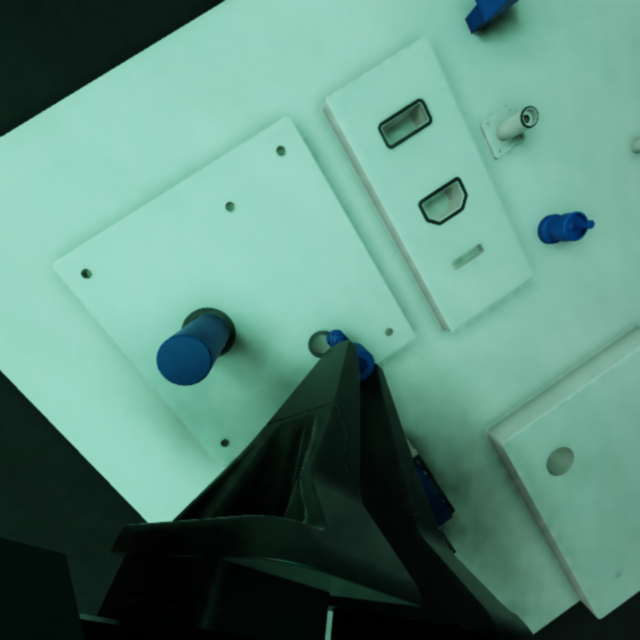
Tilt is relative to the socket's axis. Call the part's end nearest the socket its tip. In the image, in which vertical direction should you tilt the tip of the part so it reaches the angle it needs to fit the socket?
Down
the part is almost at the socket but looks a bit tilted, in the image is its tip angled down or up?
its tip is angled up.
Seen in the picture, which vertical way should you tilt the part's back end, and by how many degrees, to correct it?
Up, 9.2°
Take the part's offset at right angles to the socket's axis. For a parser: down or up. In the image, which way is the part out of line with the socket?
up
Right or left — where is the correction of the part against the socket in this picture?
Left
